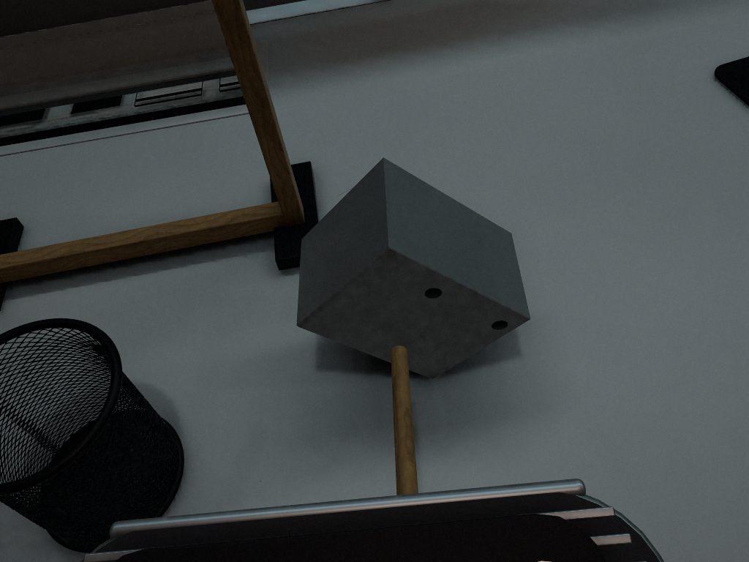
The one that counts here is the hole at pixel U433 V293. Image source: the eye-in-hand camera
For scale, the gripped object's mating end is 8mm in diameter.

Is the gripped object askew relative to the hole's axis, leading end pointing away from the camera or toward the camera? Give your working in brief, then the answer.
If it were straight, the gripped object would be seen about 58° from end-on
It's seen about 39° from end-on
Its back end leans 58 - 39 = 19° toward the camera, so its leading end points away from the camera
Answer: Away
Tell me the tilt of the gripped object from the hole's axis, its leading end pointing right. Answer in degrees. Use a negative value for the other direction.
-1
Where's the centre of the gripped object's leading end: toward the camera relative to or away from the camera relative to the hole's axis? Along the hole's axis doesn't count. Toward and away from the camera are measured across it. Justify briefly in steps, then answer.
Leading end at x=398, y=350, hole at x=433, y=293
Gap along the axis ≈ 30.2 mm
Pushed straight in, it lands at x=395, y=300
Its miss has a component of 3.8 px away from the camera
Scale that way ≈ 1.19 px/mm
Offset = 3.8 / 1.19 = 3.2 mm
Answer: Away
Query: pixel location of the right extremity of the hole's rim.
x=442, y=292
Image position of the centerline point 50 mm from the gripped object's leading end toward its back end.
x=403, y=427
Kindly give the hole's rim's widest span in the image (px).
17 px
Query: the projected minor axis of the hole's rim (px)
10 px
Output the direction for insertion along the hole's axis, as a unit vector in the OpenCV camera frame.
[-0.03, -0.78, 0.62]
